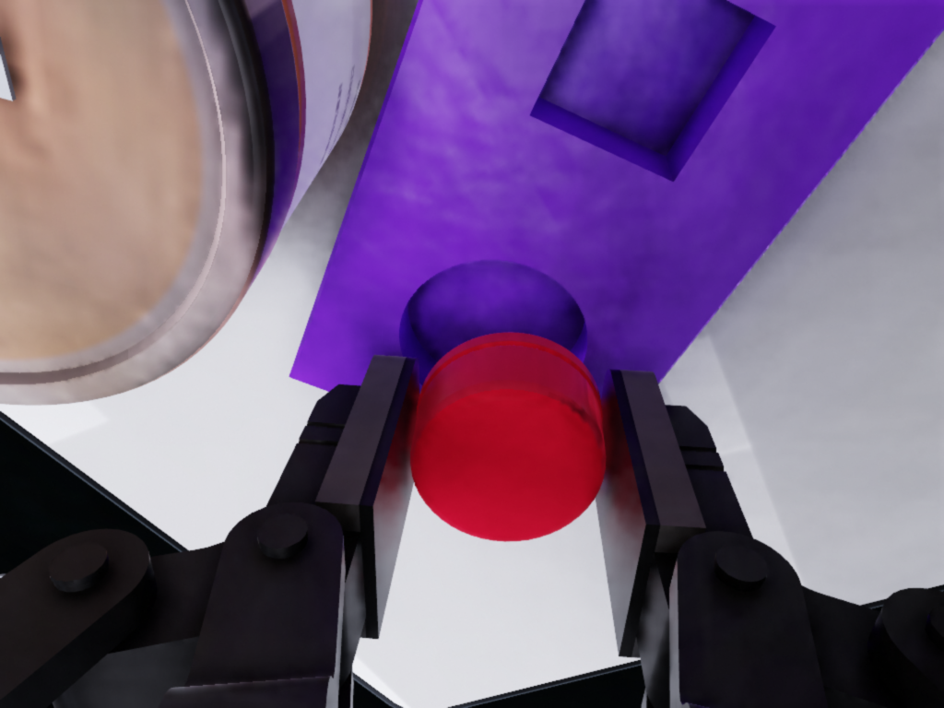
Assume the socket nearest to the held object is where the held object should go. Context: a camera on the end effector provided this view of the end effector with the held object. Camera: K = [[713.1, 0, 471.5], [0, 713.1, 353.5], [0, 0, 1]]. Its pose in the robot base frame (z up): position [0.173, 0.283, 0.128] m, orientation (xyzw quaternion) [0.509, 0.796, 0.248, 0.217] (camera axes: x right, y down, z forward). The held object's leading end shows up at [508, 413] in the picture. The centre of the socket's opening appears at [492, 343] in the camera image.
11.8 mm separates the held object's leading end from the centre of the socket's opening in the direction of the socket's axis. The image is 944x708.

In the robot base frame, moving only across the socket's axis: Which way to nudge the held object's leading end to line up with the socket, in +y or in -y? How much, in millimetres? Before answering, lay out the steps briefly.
Move right ≈ -3.9 mm, along [-0.34, 0.94, 0.00]
Move away from the camera ≈ -5.2 mm, along [0.94, 0.34, 0.00]
y: -3.9 × 0.94 + -5.2 × 0.34 = -5.4 mm
Answer: -y, 5.4 mm

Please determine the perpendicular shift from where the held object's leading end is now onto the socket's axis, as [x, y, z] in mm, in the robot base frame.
[-3.5, -5.4, 0.0]

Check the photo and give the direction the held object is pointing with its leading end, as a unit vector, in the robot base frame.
[0.14, 0.04, -0.99]

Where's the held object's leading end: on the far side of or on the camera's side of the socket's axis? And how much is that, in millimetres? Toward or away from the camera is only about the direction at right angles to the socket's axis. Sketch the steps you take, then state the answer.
Leading end at [508, 413], socket at [492, 343]
Gap along the axis ≈ 11.8 mm
Pushed straight in, it lands at [512, 368]
Its miss has a component of 23.1 px away from the camera
Scale that way ≈ 4.49 px/mm
Offset = 23.1 / 4.49 = 5.1 mm
Answer: far side, 5.1 mm

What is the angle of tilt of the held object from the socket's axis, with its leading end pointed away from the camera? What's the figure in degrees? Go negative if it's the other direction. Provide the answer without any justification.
8

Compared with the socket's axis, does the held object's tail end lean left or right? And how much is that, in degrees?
right, 1°
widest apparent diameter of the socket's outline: 188 px
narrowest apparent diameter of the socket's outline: 153 px
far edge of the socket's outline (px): [486, 413]
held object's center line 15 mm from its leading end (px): [506, 472]
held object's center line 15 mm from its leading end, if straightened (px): [503, 483]
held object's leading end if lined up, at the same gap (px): [487, 387]
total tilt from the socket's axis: 9°
